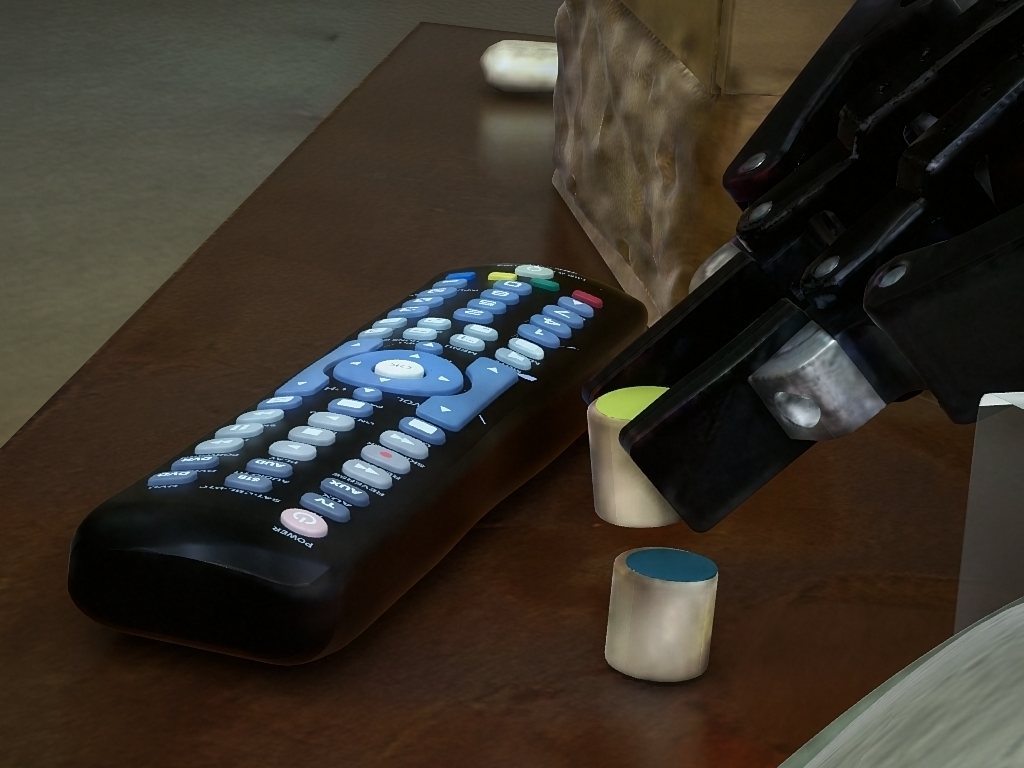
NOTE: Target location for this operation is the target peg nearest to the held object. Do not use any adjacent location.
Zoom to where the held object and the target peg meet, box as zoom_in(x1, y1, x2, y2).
zoom_in(510, 400, 790, 680)
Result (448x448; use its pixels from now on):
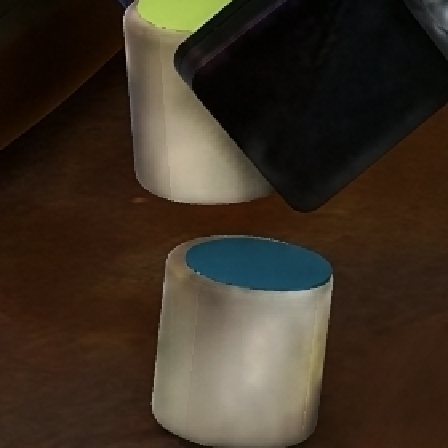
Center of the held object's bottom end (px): (221, 173)
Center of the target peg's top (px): (250, 260)
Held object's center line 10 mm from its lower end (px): (215, 87)
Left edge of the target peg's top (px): (166, 251)
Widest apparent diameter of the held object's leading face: 172 px
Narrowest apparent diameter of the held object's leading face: 66 px
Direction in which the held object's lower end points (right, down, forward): [0.08, 0.94, 0.34]
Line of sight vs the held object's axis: 68°
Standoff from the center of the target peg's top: 11 mm
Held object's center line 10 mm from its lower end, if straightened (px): (231, 85)
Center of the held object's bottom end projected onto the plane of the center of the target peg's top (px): (212, 267)
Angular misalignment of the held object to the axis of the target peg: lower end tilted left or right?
Right
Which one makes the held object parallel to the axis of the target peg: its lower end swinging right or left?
Left
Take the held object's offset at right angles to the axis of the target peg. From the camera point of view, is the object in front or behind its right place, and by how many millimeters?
In front, 3 mm
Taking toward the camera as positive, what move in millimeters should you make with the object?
-3 mm
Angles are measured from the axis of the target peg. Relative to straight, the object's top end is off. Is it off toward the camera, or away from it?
toward
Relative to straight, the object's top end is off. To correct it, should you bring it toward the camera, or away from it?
away
